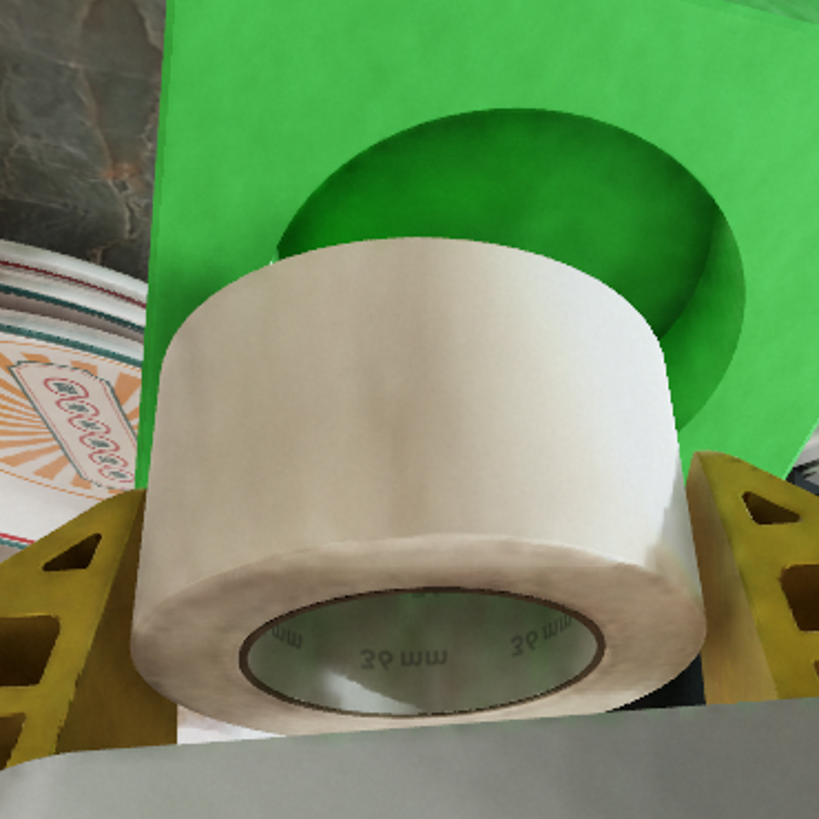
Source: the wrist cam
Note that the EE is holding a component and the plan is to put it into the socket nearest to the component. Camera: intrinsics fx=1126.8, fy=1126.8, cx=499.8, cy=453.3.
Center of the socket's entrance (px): (506, 332)
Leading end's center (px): (417, 402)
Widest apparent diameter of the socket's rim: 484 px
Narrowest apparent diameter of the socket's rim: 389 px
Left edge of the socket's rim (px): (265, 346)
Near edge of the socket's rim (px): (500, 108)
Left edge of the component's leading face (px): (169, 415)
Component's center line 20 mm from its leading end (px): (421, 535)
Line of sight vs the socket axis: 37°
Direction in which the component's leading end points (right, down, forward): [-0.06, -0.86, 0.51]
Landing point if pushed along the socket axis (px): (416, 350)
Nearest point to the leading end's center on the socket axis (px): (511, 384)
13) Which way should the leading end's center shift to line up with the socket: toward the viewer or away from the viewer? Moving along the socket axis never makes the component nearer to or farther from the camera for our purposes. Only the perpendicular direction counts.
Toward
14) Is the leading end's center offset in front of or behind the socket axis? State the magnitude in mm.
2 mm behind
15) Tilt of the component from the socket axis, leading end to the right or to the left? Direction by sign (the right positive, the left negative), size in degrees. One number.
0
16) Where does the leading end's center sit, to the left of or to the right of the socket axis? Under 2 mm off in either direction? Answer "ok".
Left
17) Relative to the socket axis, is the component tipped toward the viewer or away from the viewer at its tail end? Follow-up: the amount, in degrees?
16° away
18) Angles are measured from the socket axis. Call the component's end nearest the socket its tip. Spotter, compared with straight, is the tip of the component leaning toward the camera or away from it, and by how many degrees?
Toward the camera, 16°
